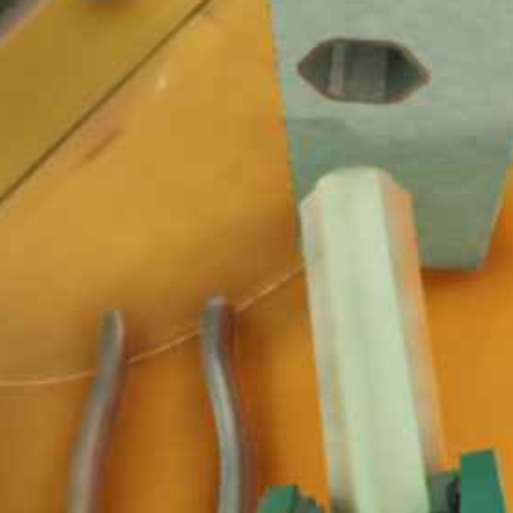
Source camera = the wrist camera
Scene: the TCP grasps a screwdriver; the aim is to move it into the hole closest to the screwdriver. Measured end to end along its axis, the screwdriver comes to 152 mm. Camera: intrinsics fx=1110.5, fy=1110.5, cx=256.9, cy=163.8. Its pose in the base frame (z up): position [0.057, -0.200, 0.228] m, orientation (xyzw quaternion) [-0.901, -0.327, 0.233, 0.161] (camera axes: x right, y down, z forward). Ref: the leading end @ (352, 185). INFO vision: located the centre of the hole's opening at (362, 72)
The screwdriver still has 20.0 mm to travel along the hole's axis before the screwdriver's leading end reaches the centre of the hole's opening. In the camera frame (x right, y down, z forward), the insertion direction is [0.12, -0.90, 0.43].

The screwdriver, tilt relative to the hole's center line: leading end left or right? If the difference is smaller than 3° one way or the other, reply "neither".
Left
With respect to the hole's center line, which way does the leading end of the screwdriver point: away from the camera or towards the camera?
Away
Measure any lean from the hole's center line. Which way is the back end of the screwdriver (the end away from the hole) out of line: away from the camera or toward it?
Toward it
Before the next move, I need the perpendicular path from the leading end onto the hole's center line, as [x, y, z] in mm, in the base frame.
[-0.4, -0.3, -1.6]
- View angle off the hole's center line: 59°
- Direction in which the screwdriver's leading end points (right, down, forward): [-0.06, -0.79, 0.61]
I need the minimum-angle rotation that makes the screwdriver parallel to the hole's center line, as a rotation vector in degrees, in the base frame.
[7, 5, -13]
